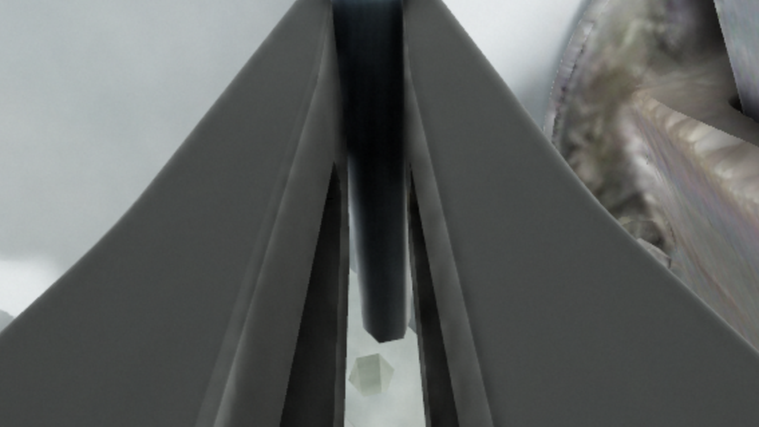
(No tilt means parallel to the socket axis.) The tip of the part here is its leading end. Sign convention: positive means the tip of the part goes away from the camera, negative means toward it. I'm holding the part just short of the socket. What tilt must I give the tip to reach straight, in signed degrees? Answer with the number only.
7
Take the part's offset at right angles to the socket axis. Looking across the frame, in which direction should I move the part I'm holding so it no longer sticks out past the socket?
To the left.
